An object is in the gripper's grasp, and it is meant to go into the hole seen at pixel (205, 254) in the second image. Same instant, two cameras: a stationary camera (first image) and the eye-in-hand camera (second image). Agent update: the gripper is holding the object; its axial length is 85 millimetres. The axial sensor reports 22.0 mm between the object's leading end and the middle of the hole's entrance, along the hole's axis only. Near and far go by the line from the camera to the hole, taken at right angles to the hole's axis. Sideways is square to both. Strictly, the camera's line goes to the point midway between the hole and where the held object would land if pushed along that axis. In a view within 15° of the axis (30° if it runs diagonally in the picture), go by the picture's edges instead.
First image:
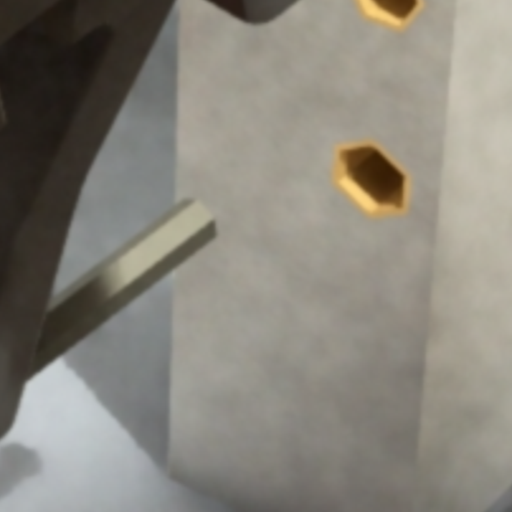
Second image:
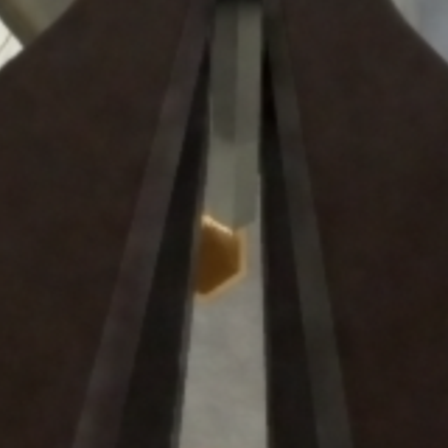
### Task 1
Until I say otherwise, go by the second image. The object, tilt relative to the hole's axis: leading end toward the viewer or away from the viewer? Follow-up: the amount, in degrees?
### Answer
toward, 5 degrees
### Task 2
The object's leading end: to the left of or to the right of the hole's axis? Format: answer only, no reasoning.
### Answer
right
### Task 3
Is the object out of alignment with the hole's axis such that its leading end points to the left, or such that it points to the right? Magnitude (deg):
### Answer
left, 16 degrees
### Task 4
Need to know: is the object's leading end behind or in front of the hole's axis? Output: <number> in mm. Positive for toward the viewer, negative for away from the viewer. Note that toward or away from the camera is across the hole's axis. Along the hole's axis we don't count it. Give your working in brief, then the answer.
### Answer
The second image: leading end at (233, 207), hole at (205, 254)
The first image: leading end at (200, 217), hole at (371, 179)
Let g be the gap along the axis, d the offset away from the second image's camera, and s the offset to the right in the second image
s ≈ 5.0 mm
In the second image it looks 2.1 mm out along the axis: 0.41 g + 0.91 d - 0.03 s = 2.1
In the first image it looks 16.3 mm out along the axis: 0.7 g + 0.32 d + 0.64 s = 16.3
Solving: g = 22.1 mm, d = -7.5 mm
Final answer: 7.5
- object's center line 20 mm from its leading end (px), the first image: (61, 320)
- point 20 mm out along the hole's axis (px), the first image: (270, 265)
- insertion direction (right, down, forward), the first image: [0.61, -0.49, 0.63]
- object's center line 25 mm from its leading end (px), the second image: (241, 40)
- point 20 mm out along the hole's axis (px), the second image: (167, 180)
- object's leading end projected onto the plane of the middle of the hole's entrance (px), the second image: (270, 288)
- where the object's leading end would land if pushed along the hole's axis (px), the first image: (313, 124)
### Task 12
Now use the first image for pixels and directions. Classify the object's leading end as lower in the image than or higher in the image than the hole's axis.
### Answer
higher
